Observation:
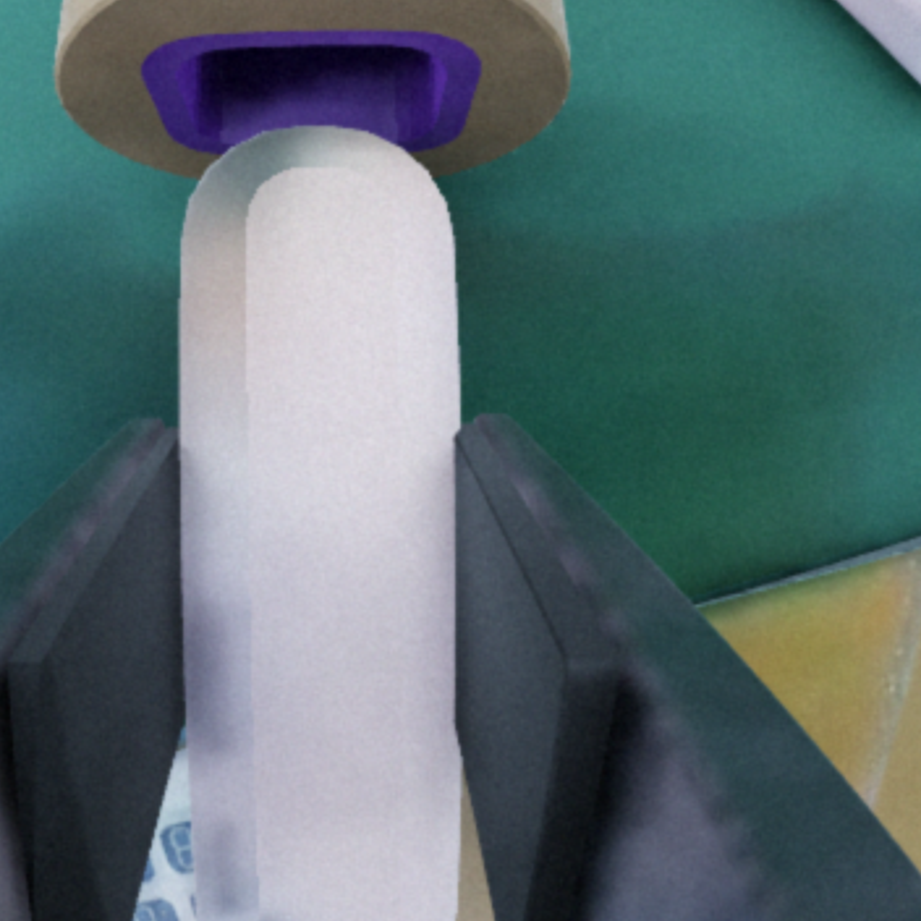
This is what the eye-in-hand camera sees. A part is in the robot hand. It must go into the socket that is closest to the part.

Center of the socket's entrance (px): (312, 99)
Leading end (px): (314, 152)
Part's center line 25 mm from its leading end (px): (316, 350)
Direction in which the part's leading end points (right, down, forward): [-0.01, -1.00, -0.03]
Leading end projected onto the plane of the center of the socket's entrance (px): (314, 109)
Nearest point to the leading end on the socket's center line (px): (312, 143)
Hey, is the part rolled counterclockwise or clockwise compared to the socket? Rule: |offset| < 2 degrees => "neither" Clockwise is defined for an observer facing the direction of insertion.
Clockwise
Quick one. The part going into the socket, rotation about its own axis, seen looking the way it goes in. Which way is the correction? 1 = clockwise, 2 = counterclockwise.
2
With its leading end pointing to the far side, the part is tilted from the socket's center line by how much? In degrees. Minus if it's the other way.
+0.4
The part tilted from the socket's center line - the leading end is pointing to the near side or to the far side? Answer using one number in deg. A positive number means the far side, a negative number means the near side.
+0.4
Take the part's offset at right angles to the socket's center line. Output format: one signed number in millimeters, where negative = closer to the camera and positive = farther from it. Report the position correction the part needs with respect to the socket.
-2.8
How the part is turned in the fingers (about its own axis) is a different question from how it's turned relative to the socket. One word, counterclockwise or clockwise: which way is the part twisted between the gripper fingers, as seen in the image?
clockwise
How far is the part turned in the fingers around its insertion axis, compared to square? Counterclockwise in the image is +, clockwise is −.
-3.6°
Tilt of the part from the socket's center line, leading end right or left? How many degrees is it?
Left, 0.7 degrees
